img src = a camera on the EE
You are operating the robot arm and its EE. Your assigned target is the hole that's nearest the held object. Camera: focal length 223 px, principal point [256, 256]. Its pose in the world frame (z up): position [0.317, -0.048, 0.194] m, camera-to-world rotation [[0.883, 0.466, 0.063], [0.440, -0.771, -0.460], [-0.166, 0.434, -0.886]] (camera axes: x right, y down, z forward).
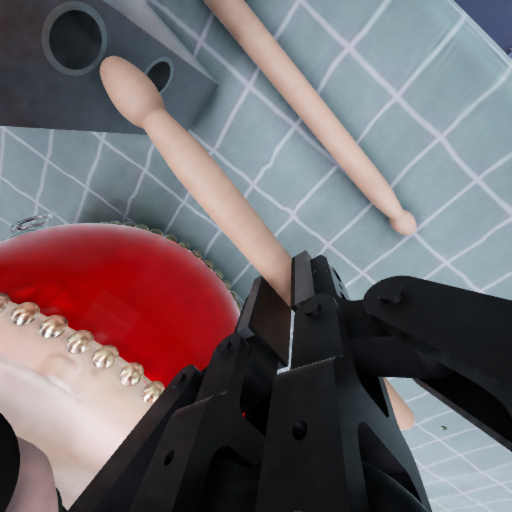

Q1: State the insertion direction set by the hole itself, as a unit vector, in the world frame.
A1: [-0.95, 0.31, 0.00]

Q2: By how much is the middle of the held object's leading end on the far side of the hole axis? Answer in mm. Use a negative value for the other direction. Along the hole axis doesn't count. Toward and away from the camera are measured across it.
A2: 3.8

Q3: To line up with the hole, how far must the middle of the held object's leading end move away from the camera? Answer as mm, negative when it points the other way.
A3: -3.8

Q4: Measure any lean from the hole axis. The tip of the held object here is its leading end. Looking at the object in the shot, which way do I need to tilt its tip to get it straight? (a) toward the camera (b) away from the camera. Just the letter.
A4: b

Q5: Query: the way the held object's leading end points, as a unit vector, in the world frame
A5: [-0.89, 0.44, 0.10]

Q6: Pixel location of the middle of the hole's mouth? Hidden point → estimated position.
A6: [77, 42]

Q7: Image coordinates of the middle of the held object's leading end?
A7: [107, 62]

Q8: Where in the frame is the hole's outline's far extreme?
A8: [95, 59]

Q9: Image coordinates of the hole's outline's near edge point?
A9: [55, 20]

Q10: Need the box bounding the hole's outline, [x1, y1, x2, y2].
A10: [49, 10, 101, 69]

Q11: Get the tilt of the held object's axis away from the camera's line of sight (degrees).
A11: 63°

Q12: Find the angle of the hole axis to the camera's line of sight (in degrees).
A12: 51°

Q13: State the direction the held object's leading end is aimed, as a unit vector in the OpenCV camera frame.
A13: [-0.61, -0.71, -0.34]

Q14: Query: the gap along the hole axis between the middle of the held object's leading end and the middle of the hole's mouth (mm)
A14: 5.8 mm

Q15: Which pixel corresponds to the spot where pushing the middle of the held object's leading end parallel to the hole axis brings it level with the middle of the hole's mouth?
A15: [90, 45]

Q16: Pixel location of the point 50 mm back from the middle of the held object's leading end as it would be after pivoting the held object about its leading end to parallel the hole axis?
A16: [226, 184]
